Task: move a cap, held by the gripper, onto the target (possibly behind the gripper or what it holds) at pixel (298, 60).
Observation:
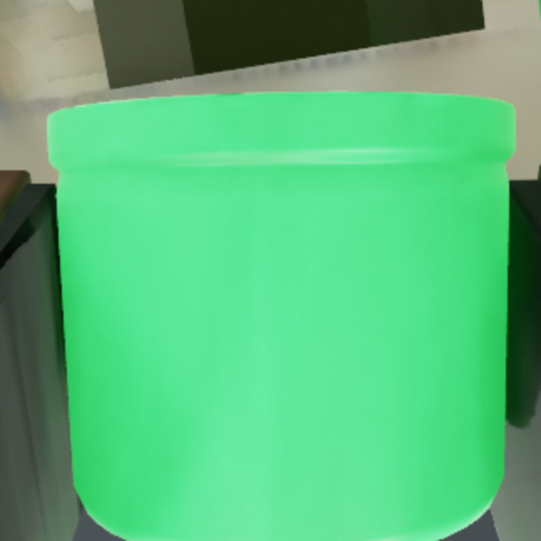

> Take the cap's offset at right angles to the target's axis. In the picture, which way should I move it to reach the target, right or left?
right

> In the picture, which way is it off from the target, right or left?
left

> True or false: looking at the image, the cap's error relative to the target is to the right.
False

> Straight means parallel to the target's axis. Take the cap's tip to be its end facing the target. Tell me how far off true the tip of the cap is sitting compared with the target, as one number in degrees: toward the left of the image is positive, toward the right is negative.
-8°

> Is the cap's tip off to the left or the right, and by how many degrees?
The right, 8°

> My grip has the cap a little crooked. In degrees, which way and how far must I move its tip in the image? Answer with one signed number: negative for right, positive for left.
8°

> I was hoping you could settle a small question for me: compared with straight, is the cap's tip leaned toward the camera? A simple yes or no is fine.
No

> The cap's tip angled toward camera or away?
away
